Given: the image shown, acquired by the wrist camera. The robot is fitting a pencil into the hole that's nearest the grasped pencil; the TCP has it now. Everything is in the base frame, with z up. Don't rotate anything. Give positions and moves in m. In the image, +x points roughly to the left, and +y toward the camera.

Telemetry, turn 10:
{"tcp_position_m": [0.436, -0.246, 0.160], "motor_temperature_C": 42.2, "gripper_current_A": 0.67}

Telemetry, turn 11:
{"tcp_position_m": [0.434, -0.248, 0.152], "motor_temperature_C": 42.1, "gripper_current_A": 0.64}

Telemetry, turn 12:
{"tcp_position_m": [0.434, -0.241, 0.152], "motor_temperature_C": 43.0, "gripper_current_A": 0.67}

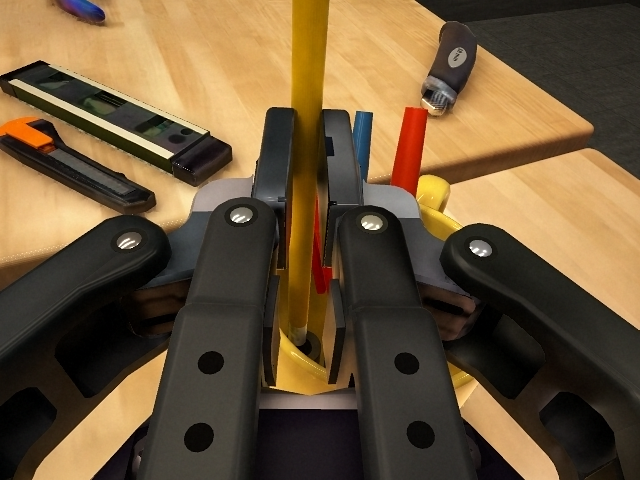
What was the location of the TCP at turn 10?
[0.436, -0.246, 0.160]

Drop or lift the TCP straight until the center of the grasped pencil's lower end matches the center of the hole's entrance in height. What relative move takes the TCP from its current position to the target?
[0.000, 0.000, -0.001]
